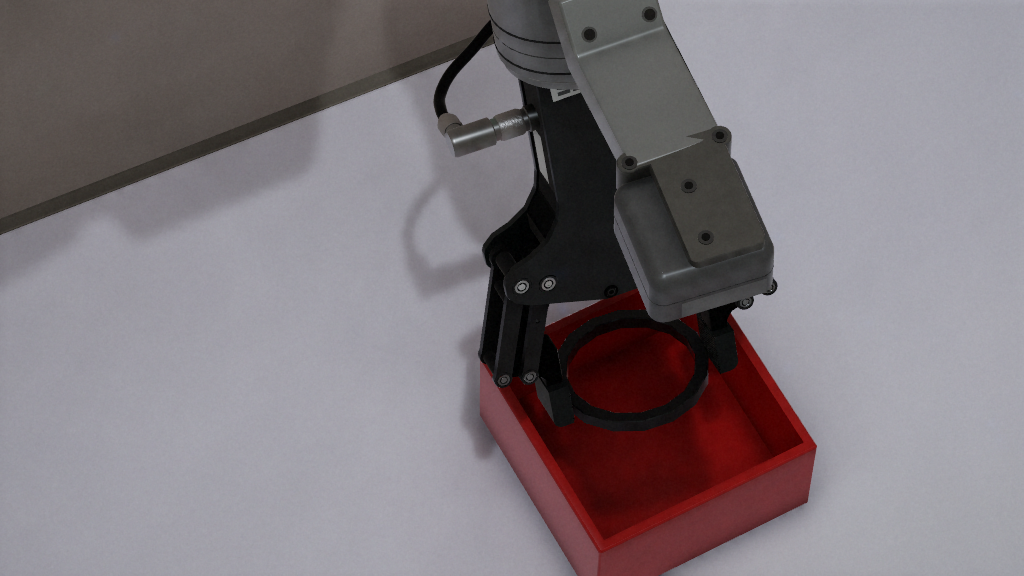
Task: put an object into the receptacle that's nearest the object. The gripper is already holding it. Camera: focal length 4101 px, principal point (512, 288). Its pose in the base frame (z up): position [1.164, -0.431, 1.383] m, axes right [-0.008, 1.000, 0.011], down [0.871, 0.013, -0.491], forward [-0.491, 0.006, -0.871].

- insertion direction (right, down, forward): [-0.01, 0.49, 0.87]
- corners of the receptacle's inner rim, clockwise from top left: (492, 359), (690, 266), (804, 442), (603, 541)
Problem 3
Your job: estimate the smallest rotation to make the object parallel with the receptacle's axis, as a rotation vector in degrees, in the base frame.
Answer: [-6, 15, 0]
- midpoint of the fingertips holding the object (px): (639, 388)
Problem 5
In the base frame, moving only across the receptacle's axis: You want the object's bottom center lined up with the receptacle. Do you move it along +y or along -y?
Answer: +y
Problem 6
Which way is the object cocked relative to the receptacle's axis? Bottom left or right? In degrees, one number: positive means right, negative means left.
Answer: +7
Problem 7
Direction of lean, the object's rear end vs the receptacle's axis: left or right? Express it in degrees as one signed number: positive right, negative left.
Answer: -7
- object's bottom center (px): (631, 374)
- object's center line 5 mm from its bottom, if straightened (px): (632, 368)
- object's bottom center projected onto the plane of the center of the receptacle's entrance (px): (629, 400)
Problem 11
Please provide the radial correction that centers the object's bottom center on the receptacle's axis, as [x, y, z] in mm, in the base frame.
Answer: [0.3, 6.7, 0.0]
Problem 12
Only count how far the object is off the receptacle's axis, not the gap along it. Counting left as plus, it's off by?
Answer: 6.7 mm
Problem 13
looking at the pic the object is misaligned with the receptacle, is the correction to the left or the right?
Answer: to the right
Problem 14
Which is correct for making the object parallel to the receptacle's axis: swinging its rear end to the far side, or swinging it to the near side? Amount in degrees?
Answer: 14° to the near side
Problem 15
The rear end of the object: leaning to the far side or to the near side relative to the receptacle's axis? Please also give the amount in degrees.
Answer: 14° to the far side
